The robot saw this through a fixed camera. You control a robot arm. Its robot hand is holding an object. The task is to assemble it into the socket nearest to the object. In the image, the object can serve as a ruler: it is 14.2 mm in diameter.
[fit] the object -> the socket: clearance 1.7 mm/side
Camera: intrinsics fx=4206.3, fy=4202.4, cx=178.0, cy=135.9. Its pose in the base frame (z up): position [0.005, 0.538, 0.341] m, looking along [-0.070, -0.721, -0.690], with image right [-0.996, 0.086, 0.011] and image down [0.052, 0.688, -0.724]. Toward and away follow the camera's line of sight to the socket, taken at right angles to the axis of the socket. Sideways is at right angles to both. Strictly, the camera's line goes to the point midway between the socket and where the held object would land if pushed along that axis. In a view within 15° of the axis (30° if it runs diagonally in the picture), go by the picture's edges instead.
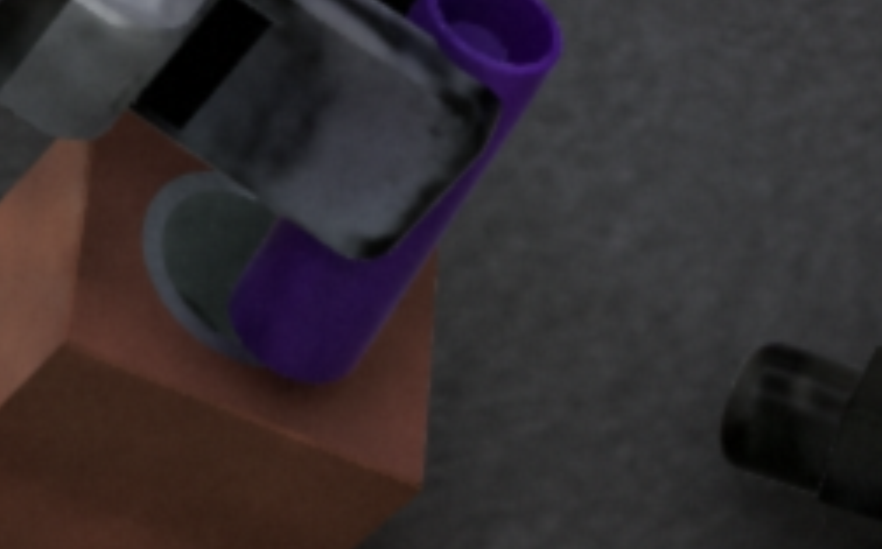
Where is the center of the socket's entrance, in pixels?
[240, 268]
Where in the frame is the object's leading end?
[293, 327]
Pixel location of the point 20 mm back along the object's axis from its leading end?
[380, 193]
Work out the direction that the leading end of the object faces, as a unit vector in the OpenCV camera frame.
[-0.39, 0.66, 0.64]
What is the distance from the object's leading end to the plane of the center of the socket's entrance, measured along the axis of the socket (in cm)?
0.23
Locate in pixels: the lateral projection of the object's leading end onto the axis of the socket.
[252, 256]
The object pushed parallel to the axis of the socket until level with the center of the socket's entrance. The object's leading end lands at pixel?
[281, 339]
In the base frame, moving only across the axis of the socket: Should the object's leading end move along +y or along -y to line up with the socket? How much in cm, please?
0.67 cm -y
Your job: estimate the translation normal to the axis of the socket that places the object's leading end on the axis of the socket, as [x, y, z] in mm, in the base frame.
[3.5, -6.7, 3.4]
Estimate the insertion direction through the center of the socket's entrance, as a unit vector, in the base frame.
[0.46, -0.20, -0.86]
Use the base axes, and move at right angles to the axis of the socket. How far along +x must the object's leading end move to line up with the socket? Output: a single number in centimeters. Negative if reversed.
0.35
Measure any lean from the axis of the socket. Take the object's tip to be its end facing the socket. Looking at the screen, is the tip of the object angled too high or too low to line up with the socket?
Too low
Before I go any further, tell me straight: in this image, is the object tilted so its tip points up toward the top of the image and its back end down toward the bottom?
No
